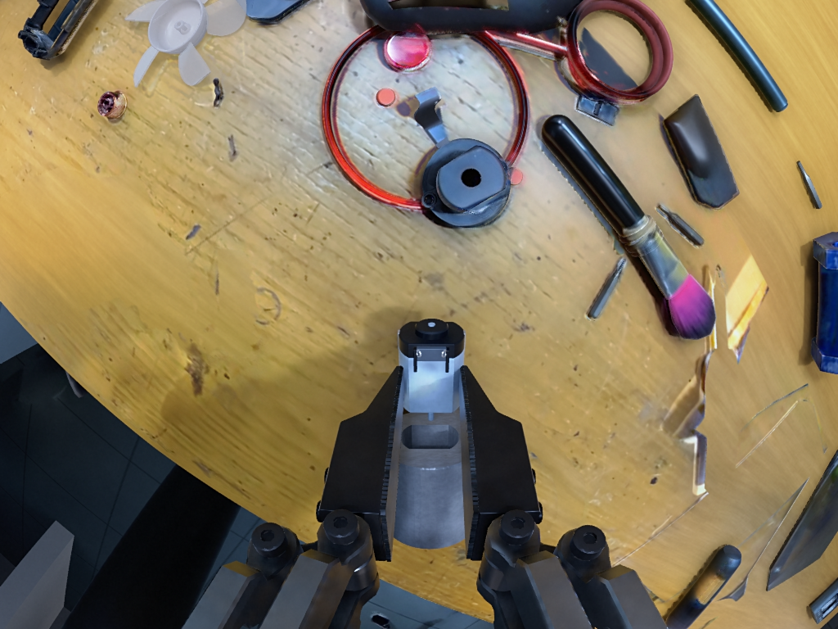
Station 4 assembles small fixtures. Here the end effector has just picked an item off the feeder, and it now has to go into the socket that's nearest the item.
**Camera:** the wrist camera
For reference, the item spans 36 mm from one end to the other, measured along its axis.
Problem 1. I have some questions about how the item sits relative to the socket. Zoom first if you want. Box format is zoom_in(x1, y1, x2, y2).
zoom_in(330, 300, 550, 520)
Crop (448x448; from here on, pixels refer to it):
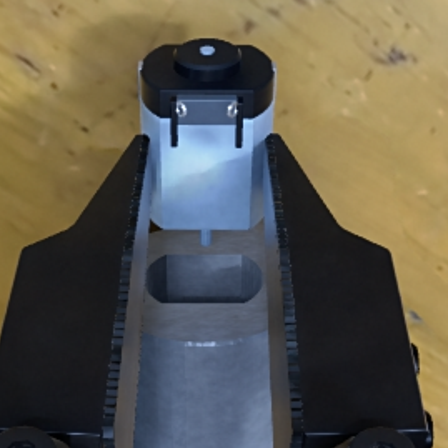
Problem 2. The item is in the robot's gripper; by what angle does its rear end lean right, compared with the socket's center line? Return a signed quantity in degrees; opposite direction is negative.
+0.7
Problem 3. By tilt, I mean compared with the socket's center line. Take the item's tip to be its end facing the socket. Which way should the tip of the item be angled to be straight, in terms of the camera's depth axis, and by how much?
Toward the camera, 8.1°
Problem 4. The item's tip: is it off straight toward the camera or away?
Away, by 8.1°.
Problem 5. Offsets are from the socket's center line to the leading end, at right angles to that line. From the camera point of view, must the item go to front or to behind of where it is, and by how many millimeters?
To behind, 3.1 mm
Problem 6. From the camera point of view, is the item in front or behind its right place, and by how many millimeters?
In front, 3.1 mm
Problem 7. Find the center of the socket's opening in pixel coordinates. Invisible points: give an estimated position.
(203, 278)
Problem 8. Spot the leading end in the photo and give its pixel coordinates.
(205, 243)
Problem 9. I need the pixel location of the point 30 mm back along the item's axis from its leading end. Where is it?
(207, 86)
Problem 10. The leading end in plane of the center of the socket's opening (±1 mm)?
No
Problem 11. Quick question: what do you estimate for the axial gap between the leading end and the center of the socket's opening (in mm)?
8.9 mm
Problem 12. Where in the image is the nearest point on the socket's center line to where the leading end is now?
(203, 234)
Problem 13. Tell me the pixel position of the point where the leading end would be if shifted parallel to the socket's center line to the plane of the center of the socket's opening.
(205, 287)
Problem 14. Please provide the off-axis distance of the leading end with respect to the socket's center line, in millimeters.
3.1 mm
